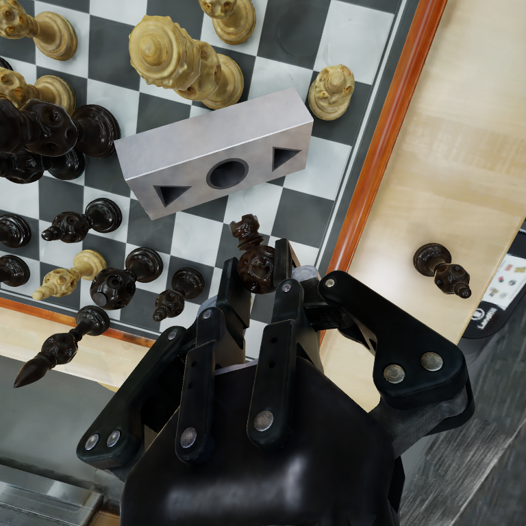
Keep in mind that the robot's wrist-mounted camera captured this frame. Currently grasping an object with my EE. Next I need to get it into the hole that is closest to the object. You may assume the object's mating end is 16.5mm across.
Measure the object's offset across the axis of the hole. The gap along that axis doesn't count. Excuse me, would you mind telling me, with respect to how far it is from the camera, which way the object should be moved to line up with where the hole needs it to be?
Farther from the camera

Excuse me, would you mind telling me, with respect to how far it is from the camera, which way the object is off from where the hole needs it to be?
Too near the camera

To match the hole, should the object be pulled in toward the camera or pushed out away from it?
Pushed out

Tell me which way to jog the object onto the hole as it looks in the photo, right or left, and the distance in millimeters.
Right, 2.6 millimeters

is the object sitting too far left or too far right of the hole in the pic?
too far left

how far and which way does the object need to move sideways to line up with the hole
2.6 mm right

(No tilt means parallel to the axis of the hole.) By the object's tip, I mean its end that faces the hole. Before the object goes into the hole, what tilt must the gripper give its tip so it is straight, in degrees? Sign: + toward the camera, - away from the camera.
-12°

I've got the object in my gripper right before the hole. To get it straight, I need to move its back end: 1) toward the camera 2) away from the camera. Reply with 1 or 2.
1
